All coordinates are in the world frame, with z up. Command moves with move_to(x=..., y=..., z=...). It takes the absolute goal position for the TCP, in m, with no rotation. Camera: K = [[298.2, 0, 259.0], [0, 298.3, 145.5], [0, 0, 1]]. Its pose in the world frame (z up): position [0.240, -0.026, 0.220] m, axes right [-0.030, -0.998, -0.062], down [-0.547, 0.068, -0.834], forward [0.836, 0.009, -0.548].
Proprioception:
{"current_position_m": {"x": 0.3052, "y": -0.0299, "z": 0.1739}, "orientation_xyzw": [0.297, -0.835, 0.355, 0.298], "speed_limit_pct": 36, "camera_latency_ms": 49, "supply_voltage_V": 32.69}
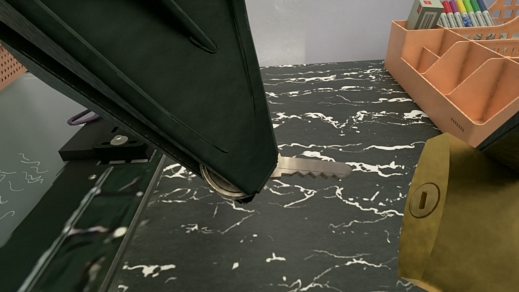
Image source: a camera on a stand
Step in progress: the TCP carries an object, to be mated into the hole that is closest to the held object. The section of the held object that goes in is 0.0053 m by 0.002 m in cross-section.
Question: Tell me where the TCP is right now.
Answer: {"x": 0.3052, "y": -0.0299, "z": 0.1739}
